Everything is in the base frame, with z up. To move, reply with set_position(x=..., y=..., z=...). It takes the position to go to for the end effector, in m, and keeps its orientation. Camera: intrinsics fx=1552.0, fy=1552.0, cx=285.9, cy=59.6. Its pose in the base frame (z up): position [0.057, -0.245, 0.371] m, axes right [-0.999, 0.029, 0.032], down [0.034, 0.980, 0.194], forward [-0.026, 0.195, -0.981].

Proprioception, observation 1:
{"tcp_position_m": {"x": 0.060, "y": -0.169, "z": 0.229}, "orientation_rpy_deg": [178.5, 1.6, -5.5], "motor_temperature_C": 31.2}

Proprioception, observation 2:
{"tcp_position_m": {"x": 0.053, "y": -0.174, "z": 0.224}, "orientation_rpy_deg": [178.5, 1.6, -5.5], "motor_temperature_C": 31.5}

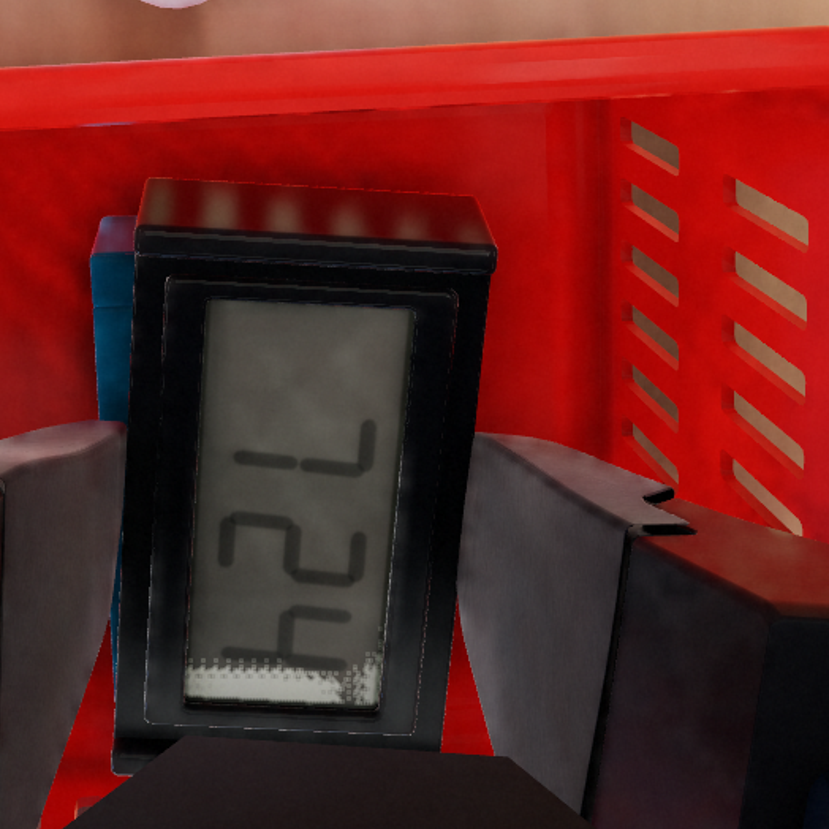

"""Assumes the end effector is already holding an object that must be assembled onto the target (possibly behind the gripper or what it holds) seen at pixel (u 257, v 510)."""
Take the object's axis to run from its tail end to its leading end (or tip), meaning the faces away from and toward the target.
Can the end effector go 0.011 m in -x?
set_position(x=0.042, y=-0.174, z=0.224)

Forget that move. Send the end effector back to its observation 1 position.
set_position(x=0.060, y=-0.169, z=0.229)
